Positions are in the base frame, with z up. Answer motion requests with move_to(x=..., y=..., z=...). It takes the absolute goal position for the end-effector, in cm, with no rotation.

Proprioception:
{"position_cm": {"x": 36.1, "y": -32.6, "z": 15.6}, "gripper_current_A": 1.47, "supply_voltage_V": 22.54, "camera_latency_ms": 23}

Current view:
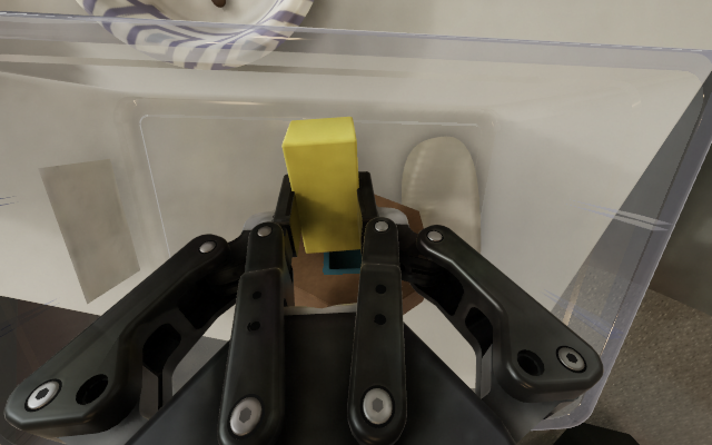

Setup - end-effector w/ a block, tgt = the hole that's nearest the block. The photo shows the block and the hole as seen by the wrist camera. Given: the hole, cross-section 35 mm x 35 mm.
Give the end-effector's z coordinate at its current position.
15.6
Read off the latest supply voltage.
22.54 V
